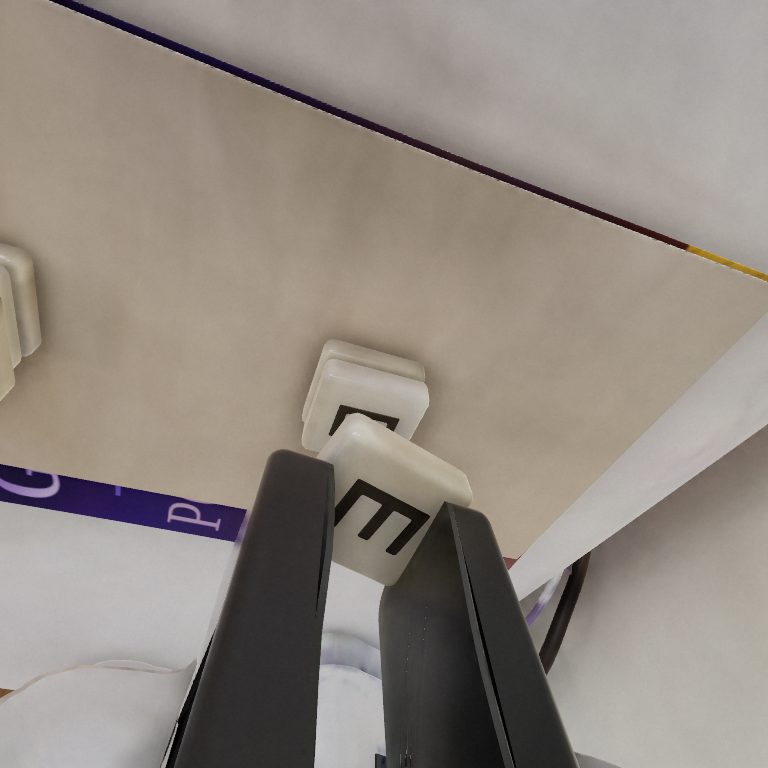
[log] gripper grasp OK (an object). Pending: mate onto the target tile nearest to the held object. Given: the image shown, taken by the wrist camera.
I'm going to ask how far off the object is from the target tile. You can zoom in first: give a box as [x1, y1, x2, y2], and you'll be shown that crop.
[200, 200, 590, 590]
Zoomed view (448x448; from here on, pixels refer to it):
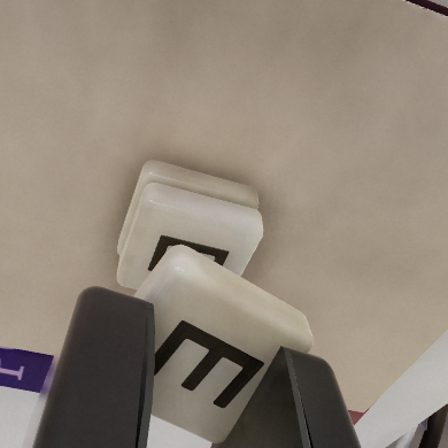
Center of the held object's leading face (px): [198, 336]
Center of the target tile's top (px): [187, 260]
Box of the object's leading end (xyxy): [86, 237, 311, 418]
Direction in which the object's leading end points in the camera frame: [-0.06, -0.43, 0.90]
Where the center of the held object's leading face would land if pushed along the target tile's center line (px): [198, 223]

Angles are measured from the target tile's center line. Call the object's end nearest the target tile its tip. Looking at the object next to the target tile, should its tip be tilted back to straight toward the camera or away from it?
Its tip should be tilted back toward the camera.

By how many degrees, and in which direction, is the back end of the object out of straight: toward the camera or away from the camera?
14°, toward the camera

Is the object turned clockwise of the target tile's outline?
Yes.

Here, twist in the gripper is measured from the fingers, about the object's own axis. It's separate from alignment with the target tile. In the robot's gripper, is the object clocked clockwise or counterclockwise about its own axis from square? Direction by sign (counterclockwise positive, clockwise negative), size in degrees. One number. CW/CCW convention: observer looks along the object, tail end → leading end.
-12

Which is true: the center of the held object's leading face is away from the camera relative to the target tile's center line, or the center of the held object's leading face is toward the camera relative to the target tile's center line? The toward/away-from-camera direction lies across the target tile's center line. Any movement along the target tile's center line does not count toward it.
Toward

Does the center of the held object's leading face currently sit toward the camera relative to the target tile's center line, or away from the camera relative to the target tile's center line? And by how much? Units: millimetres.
Toward, 7.7 mm

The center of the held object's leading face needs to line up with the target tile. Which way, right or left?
Left

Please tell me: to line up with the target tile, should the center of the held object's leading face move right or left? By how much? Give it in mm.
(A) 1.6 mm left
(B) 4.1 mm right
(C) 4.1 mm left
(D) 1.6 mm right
A

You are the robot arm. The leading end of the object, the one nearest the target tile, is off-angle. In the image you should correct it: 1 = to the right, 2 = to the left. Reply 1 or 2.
1

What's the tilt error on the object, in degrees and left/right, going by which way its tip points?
2° left
